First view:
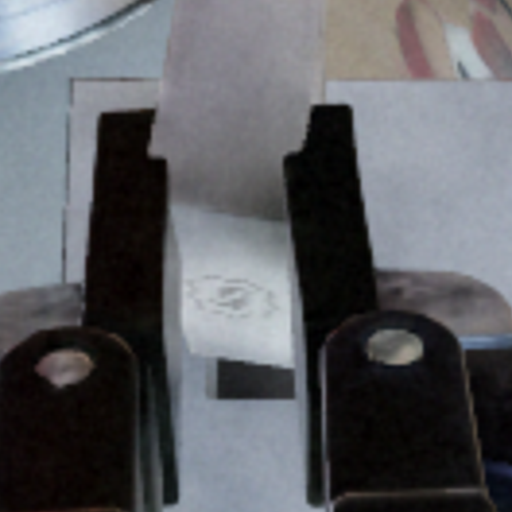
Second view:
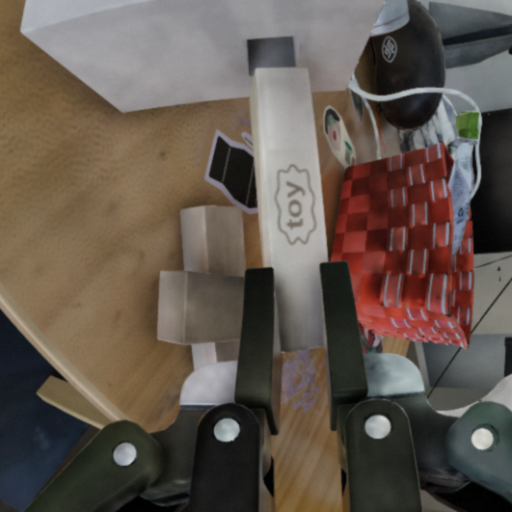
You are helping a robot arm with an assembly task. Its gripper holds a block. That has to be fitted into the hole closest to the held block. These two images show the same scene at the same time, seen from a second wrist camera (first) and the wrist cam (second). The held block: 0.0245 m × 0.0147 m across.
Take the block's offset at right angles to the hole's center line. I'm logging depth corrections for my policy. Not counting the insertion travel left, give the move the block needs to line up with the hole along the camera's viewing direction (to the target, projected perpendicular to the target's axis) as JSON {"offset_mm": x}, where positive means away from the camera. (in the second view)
{"offset_mm": -3.1}
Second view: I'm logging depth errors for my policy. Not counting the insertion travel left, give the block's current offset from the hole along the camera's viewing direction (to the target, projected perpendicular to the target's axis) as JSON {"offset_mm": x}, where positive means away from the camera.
{"offset_mm": 3.1}
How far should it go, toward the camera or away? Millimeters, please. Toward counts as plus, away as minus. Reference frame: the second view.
+3.1 mm
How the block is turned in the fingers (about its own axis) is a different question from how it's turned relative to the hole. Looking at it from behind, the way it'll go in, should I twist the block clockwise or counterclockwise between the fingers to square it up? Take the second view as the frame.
counterclockwise
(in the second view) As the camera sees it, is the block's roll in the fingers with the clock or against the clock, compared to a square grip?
with the clock
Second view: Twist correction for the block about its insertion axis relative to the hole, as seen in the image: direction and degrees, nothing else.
counterclockwise 8.1°
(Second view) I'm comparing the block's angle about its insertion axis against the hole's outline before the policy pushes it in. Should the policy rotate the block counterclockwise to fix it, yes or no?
Yes.
